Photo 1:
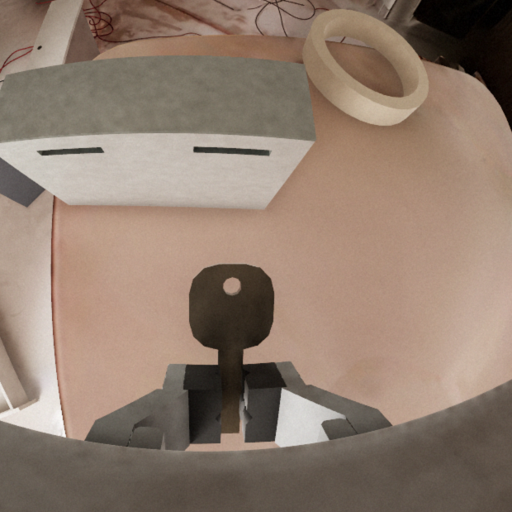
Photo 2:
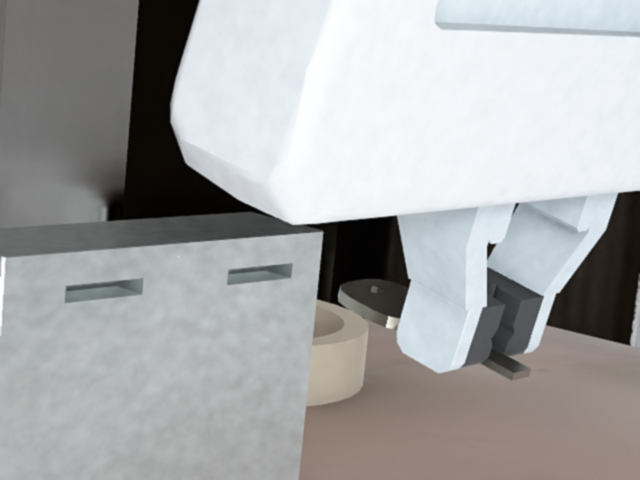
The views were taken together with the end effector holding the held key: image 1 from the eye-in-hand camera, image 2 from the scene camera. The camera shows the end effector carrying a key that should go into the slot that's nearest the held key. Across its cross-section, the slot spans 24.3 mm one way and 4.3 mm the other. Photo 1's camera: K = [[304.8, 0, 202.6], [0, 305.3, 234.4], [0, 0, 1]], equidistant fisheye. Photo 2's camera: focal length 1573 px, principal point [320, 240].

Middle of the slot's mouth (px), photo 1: [232, 151]
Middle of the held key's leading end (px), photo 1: [232, 263]
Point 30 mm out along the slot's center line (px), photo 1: [231, 247]
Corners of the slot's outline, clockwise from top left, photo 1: [193, 146], [272, 150], [269, 156], [193, 152]
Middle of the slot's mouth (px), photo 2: [260, 274]
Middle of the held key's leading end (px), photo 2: [355, 285]
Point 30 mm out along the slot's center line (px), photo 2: [340, 297]
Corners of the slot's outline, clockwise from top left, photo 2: [228, 269], [292, 263], [291, 278], [226, 285]
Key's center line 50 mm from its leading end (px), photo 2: [508, 367]
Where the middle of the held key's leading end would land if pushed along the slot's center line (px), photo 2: [261, 258]
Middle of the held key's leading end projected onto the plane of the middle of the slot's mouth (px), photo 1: [232, 144]
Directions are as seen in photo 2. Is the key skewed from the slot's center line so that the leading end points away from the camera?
No
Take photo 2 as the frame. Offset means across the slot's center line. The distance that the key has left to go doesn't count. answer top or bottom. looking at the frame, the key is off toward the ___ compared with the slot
top
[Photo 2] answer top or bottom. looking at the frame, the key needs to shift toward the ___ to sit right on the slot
bottom
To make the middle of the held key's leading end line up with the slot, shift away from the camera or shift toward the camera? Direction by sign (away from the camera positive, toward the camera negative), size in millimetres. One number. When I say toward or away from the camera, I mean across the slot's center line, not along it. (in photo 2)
1.4
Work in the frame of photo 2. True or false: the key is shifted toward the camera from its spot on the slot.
True
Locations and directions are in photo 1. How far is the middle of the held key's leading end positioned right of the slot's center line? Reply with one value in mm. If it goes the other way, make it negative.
0.1
